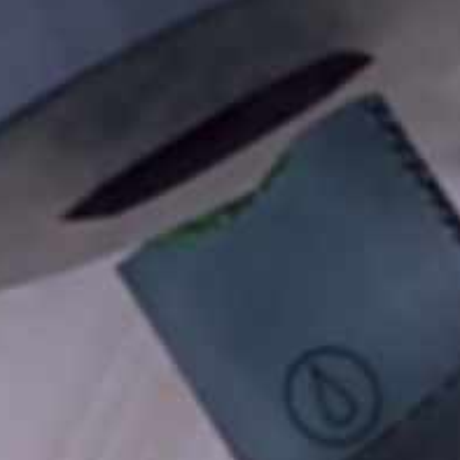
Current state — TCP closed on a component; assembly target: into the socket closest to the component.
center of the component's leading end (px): [247, 181]
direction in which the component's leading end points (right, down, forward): [-0.54, -0.84, 0.01]
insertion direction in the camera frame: [-0.45, -0.89, 0.08]
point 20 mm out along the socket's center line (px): [335, 376]
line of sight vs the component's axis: 83°
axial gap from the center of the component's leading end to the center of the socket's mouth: 3.6 mm
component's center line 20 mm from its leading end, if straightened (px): [365, 416]
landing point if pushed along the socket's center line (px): [226, 139]
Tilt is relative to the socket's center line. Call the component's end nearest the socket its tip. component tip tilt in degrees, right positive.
-6
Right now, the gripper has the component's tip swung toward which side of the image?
Left
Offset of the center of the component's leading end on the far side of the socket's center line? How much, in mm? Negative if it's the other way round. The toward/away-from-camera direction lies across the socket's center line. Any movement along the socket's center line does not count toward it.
1.1
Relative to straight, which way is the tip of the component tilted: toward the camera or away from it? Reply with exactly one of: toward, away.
toward
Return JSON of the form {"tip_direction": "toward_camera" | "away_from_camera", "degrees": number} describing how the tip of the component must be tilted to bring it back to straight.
{"tip_direction": "away_from_camera", "degrees": 4}
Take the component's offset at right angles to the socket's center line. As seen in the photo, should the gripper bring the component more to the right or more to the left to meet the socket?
It should bring it more to the left.
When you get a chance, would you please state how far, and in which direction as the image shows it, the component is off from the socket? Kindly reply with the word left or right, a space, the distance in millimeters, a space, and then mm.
right 0.7 mm
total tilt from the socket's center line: 7°
